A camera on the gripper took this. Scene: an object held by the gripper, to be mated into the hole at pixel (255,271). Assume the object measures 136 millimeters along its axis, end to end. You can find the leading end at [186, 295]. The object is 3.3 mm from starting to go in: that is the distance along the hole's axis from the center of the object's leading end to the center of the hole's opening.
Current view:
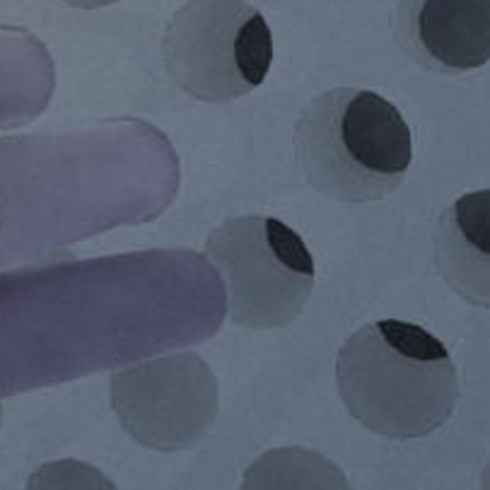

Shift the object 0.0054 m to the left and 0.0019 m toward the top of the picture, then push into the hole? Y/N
No. That move goes the wrong way. Tilt the object's back end 15 degrees to the right, pivoting on its leading end. Shift the object 0.0054 m to the right and 0.0019 m toward the top of the picture. Then push it straight in.

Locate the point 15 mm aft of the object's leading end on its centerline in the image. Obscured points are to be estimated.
[104, 312]

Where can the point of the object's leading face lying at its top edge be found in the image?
[185, 244]

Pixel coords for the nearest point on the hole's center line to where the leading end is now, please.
[250, 275]

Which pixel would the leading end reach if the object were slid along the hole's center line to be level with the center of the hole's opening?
[193, 291]

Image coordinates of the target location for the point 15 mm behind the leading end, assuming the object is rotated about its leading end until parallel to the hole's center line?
[152, 318]

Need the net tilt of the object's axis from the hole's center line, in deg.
15 degrees
